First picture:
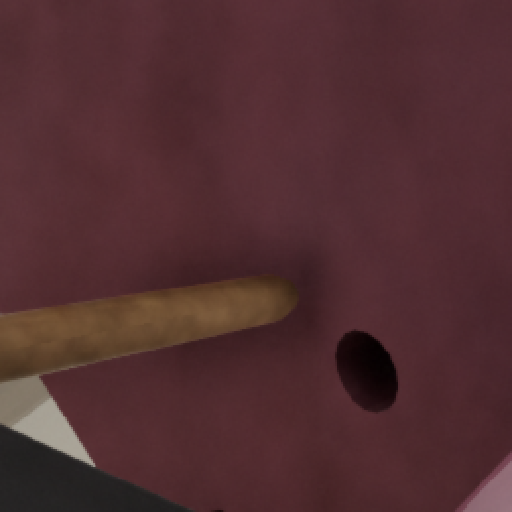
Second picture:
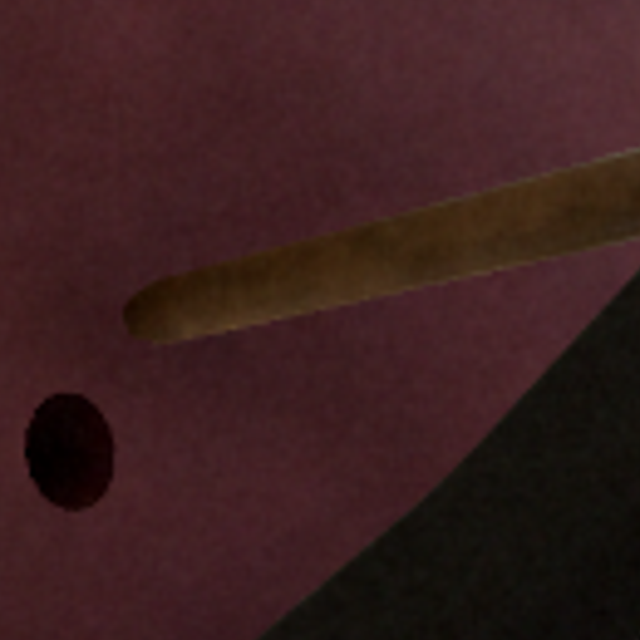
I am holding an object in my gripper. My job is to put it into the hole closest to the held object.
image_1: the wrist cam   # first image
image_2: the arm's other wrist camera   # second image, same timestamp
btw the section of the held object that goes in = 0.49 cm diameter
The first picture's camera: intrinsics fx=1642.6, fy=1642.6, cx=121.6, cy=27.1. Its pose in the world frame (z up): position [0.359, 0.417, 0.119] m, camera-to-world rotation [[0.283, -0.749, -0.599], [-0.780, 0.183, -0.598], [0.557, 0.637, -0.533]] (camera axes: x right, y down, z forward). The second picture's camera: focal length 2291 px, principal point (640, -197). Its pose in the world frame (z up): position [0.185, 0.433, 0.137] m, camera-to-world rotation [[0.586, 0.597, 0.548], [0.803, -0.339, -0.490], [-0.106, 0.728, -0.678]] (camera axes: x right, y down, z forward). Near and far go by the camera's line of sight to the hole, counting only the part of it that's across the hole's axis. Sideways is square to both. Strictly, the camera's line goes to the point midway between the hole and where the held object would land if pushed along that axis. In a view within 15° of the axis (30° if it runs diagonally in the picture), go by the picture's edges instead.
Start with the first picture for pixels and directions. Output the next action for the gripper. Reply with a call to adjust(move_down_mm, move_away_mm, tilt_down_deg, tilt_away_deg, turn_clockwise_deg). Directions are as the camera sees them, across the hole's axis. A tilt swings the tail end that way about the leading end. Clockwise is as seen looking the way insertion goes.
adjust(8.2, -3.4, 7, 7, 0)
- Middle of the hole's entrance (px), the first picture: (366, 371)
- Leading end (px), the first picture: (287, 294)
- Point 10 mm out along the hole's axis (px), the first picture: (277, 410)
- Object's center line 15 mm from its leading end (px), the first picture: (155, 319)
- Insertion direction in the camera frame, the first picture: [0.78, -0.18, 0.60]
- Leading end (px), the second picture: (136, 318)
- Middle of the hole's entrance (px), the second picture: (71, 451)
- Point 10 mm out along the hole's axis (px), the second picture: (190, 416)
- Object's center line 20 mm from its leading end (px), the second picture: (413, 249)
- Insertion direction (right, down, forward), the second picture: [-0.80, 0.34, 0.49]
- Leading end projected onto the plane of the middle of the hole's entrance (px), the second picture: (117, 324)
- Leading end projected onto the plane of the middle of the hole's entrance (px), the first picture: (302, 288)
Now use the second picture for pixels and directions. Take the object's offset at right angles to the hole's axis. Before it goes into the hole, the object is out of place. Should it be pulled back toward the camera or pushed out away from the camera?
Pulled back
